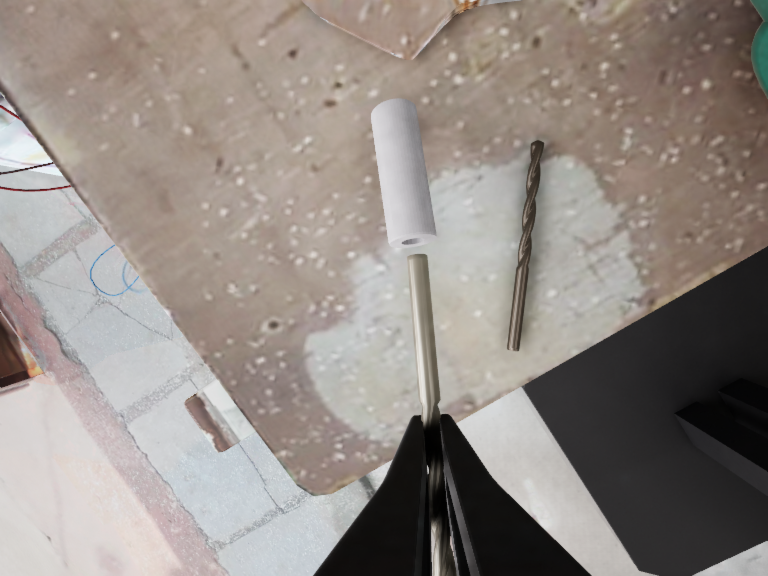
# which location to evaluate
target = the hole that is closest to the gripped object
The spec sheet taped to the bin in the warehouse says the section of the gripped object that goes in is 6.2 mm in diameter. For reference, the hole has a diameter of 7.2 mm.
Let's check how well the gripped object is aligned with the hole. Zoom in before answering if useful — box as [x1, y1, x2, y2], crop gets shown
[360, 190, 510, 340]
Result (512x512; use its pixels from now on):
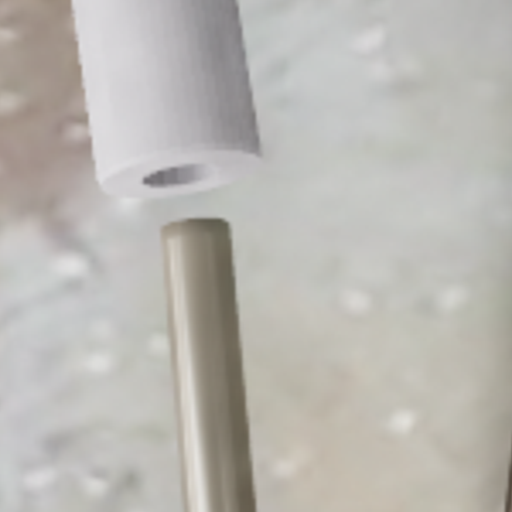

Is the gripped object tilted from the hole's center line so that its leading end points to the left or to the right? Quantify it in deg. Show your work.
Leading end at (194, 226)
20 mm back along its center line: (215, 454)
If it were straight, that would be at (229, 453)
The difference has a component of 14.1 px to the left
At about 11.77 px/mm, that's 14.1 / 11.77 = 1.2 mm
Its back end leans asin(1.2 / 20) = 3° that way, so its leading end points to the right
=> Right, 3 degrees

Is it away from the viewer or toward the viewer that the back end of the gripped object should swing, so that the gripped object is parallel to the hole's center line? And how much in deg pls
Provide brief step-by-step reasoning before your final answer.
If it were straight, the gripped object would be seen about 78° from end-on
It's seen about 76° from end-on
Its back end leans 78 - 76 = 2° toward the viewer, so its leading end points away from the viewer
=> Away, 2 degrees

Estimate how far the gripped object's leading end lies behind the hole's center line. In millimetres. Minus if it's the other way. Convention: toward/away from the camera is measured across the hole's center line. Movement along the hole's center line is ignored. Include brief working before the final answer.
Leading end at (194, 226), hole at (180, 175)
Gap along the axis ≈ 5.8 mm
Pushed straight in, it lands at (185, 163)
Its miss has a component of 11.7 px toward the viewer
Scale that way ≈ 2.79 px/mm
Offset = 11.7 / 2.79 = 4.2 mm
=> -4.2

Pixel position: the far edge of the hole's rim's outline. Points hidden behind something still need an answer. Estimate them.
(182, 185)

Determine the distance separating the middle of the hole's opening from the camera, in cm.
11.2 cm

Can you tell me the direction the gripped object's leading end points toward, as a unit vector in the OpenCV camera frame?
[-0.07, -0.98, 0.17]

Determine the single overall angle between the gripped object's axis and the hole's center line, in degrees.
4 degrees
